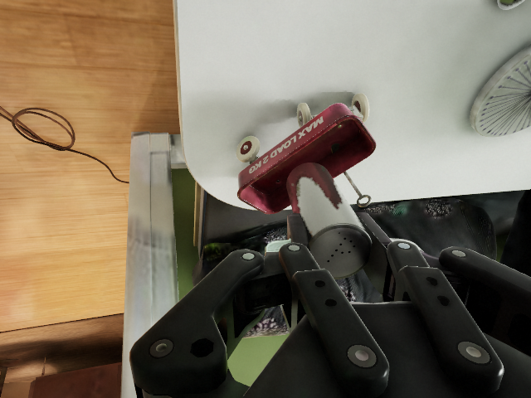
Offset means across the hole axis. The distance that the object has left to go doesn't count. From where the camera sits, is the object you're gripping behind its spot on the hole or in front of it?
In front
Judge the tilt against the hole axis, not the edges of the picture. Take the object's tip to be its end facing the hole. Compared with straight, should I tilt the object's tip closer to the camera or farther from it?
Closer to the camera.
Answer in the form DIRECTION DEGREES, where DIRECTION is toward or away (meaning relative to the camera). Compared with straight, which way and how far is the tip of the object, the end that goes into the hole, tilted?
away 28.8
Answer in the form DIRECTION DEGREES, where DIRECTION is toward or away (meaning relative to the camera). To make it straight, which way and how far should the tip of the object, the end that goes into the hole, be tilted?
toward 28.8
